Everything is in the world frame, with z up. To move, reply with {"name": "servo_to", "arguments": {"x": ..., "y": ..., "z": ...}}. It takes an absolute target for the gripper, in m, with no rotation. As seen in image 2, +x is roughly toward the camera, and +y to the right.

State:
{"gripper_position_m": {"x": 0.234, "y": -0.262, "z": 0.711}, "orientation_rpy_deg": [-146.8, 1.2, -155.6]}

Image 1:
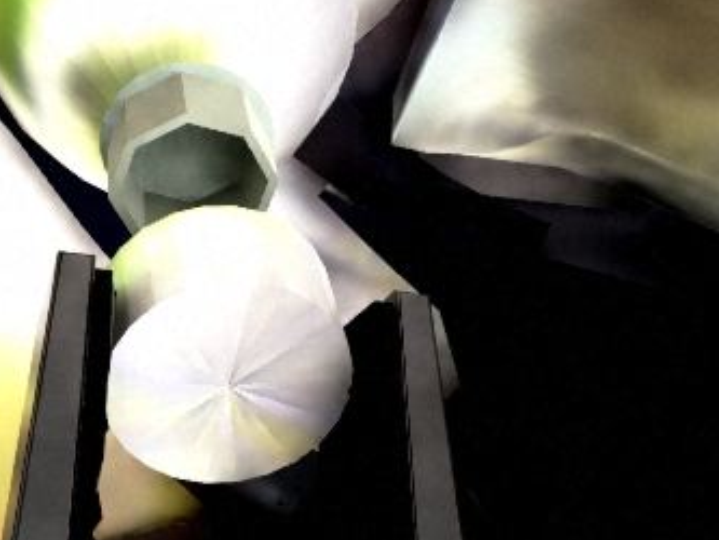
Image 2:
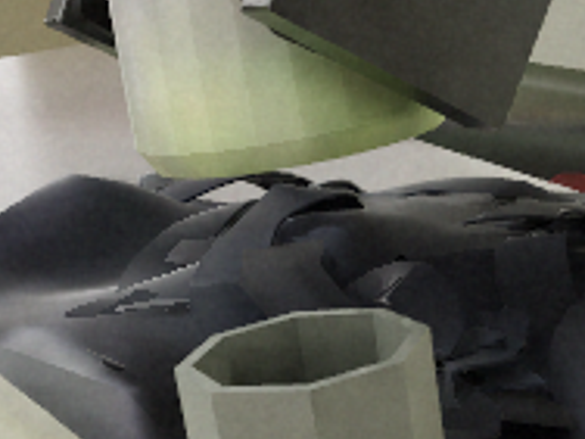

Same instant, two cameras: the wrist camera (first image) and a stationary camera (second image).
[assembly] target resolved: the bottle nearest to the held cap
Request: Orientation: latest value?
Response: [-146.8, 1.2, -155.6]

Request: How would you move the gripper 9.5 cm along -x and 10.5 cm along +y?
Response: {"name": "servo_to", "arguments": {"x": 0.139, "y": -0.157, "z": 0.711}}
